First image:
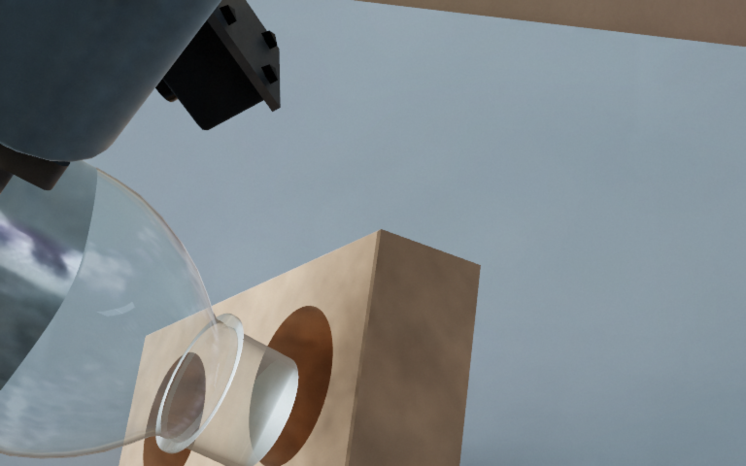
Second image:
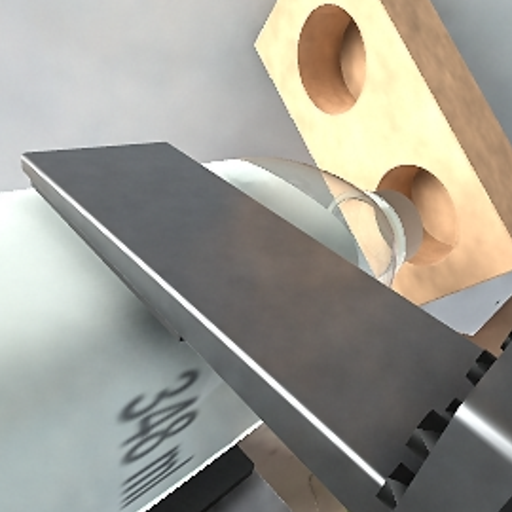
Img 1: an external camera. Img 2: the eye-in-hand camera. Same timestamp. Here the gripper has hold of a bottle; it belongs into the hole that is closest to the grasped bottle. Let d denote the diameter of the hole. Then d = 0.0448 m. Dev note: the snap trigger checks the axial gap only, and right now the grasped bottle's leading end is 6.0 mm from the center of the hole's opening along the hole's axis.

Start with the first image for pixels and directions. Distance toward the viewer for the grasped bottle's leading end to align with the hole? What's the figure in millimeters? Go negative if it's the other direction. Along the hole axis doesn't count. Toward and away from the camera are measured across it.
-1.4
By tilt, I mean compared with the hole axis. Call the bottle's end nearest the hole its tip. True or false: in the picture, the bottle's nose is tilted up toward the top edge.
False
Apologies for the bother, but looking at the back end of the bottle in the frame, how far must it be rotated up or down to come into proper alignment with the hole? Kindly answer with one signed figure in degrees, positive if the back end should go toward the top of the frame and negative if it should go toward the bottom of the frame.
-10°
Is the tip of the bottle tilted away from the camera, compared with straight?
No
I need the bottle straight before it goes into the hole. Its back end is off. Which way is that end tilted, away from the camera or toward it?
Away from the camera.
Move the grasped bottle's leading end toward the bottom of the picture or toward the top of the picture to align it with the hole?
Up
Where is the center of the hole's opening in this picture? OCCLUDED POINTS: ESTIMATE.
[289, 385]
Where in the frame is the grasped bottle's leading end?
[262, 413]
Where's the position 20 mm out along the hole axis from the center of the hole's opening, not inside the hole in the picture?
[223, 366]
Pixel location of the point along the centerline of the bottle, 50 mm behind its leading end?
[97, 332]
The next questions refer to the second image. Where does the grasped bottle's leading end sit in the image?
[389, 227]
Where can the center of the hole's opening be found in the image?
[412, 216]
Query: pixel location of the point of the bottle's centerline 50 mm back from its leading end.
[312, 259]
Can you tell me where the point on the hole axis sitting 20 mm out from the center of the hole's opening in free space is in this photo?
[381, 230]
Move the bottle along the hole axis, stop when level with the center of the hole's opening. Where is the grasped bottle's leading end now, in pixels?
[398, 223]
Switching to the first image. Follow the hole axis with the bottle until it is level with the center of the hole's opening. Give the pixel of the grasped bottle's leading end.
[282, 418]
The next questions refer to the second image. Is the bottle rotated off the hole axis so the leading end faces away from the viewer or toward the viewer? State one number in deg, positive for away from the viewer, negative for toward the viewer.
10
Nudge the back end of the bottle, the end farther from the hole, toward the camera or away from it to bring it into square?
Away from it
